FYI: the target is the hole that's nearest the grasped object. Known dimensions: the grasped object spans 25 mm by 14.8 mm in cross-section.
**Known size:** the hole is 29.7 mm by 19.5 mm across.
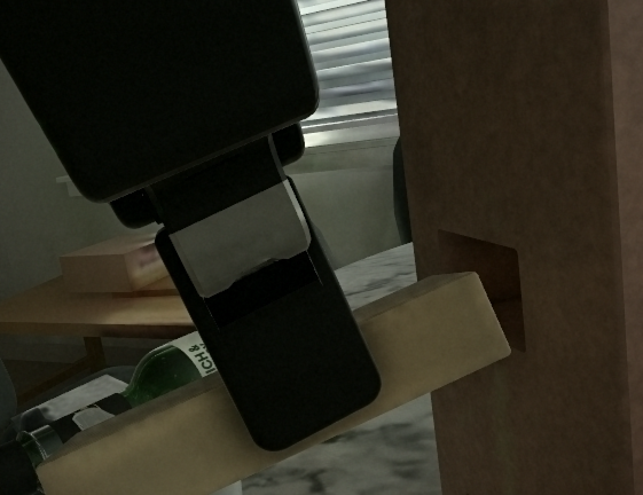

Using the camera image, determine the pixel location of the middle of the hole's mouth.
[477, 285]

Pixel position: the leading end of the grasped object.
[469, 309]

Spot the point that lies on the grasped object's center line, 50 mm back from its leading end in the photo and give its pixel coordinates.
[211, 427]

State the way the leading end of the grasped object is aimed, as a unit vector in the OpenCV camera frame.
[0.91, -0.39, 0.10]

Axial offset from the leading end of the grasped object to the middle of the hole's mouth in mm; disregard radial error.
8.2 mm

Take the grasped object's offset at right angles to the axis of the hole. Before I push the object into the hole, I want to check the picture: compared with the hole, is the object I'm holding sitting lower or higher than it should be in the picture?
lower

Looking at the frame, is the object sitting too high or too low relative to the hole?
Too low

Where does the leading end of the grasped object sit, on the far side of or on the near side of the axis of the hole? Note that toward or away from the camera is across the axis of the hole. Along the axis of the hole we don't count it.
Near side

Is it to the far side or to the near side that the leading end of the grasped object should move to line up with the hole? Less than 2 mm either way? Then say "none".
Far side

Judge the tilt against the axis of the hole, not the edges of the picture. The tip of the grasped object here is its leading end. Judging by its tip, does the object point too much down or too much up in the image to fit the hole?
up

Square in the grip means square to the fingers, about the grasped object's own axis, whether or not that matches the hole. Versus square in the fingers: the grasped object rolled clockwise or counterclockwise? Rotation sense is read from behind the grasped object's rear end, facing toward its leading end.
Counterclockwise

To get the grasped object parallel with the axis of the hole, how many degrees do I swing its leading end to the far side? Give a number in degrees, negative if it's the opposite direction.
10

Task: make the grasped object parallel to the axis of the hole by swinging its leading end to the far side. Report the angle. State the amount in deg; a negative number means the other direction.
10

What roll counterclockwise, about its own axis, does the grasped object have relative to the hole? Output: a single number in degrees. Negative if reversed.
15

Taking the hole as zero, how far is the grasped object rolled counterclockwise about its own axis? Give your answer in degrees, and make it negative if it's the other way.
15

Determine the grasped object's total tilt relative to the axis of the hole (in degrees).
14°
